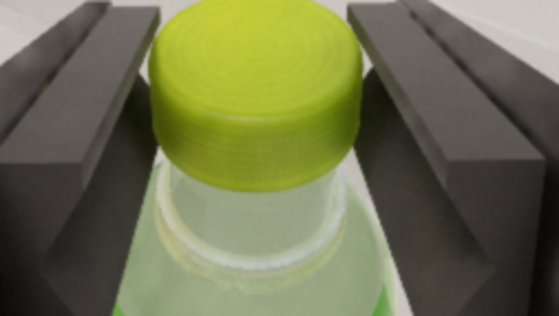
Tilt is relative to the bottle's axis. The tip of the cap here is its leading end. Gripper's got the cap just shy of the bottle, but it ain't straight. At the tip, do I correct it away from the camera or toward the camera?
Away
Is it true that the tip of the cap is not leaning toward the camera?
No
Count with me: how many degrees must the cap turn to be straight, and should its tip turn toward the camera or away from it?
5.6 degrees, away from the camera.
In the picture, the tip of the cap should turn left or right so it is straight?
left
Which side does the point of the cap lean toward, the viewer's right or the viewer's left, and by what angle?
The viewer's right, 3.6°
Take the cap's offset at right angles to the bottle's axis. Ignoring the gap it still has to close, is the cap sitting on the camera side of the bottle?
No
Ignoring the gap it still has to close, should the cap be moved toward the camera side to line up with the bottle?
Yes
